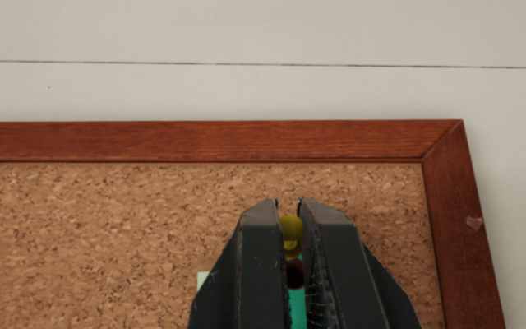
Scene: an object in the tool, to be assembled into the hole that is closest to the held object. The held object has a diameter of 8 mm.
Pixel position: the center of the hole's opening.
[293, 273]
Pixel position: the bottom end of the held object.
[288, 260]
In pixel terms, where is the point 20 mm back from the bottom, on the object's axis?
[289, 232]
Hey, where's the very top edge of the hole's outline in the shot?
[293, 259]
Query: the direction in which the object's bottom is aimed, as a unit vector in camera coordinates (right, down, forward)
[0.04, 0.56, 0.83]
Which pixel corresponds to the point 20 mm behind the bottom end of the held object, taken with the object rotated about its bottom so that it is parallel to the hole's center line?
[289, 245]
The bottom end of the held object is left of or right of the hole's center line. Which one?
left
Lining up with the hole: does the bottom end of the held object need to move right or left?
right
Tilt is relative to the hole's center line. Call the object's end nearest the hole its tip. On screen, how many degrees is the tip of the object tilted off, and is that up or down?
10°, down
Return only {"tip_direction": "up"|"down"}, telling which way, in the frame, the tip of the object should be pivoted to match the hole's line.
{"tip_direction": "up"}
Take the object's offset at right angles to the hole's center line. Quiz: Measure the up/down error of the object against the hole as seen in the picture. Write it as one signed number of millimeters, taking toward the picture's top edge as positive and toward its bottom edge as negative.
+2.9 mm
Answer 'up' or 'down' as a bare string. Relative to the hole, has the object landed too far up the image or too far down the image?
up
